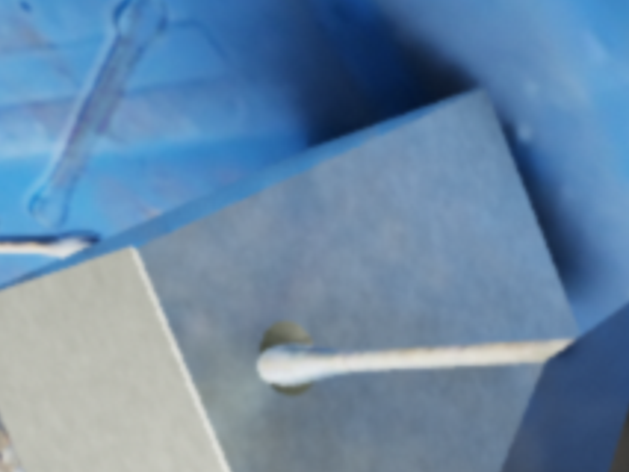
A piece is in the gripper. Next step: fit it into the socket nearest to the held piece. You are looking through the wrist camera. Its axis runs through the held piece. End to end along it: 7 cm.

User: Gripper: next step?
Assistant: Tilt the piece's tail end 6° toward the top of the picture and 4° further from the camera, pivoting on its leading end. Shift the piece 5 mm further from the camera. Then guide it straight in.
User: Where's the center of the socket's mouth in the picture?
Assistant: (289, 358)
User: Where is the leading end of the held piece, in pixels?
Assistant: (264, 365)
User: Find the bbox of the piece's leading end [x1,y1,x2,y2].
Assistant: [251, 348, 277, 382]
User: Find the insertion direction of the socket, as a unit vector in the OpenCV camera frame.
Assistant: [-0.71, 0.20, 0.68]
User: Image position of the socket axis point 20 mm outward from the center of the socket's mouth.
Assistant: (412, 329)
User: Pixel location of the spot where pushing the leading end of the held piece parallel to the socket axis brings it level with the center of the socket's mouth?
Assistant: (257, 367)
